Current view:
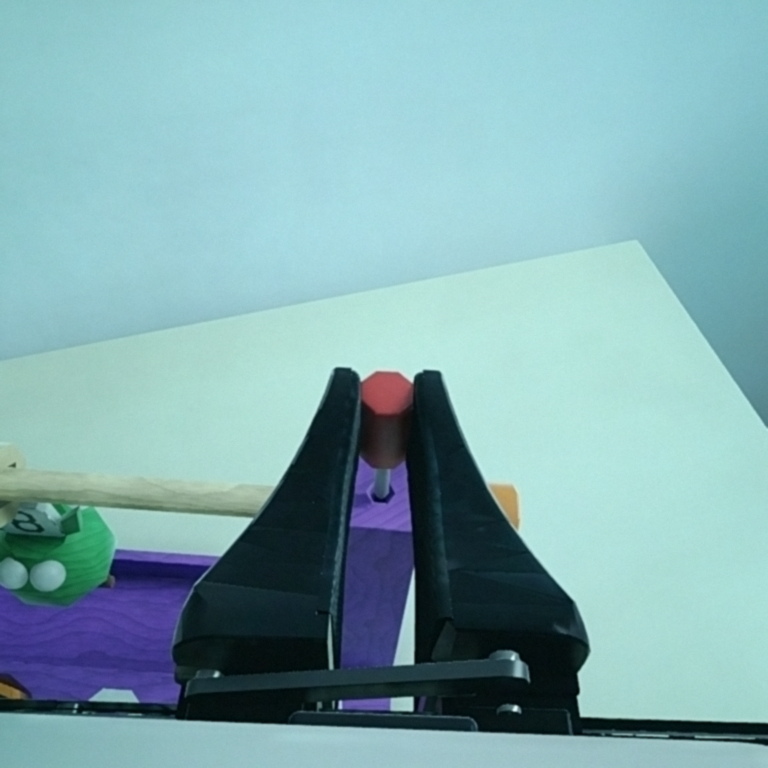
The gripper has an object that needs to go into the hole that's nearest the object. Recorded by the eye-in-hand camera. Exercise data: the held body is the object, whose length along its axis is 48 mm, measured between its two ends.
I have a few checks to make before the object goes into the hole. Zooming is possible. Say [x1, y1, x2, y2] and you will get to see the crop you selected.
[340, 440, 440, 540]
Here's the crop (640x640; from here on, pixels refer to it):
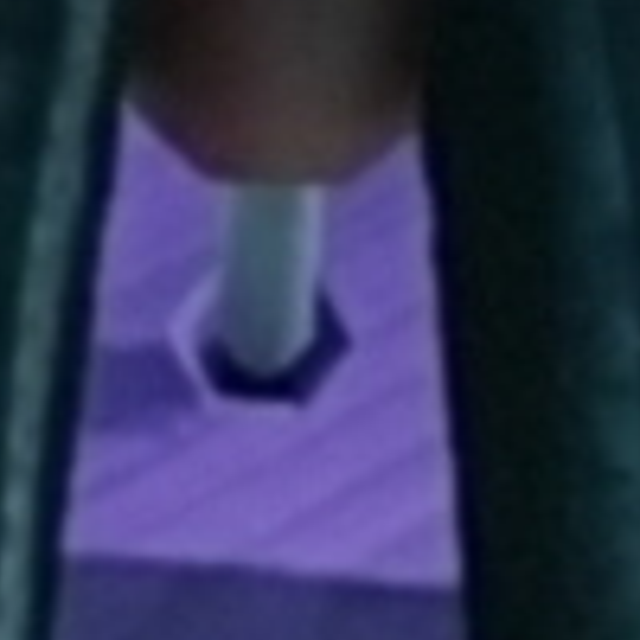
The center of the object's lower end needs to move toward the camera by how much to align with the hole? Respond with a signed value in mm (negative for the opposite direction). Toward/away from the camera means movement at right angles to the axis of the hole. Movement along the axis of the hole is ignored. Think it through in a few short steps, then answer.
Leading end at [262, 355], hole at [258, 335]
Gap along the axis ≈ 1.7 mm
Pushed straight in, it lands at [261, 372]
Its miss has a component of 36.6 px toward the camera
Scale that way ≈ 20.77 px/mm
Offset = 36.6 / 20.77 = 1.8 mm
Answer: -1.8
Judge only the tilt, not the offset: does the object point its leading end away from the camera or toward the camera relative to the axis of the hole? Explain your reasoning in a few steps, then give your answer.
If it were straight, the object would be seen about 26° from end-on
It's seen about 29° from end-on
Its rear end leans 29 - 26 = 3° away from the camera, so its leading end points toward the camera
Answer: toward
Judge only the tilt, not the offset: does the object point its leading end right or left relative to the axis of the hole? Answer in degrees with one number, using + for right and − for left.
1
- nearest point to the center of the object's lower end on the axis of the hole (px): [259, 318]
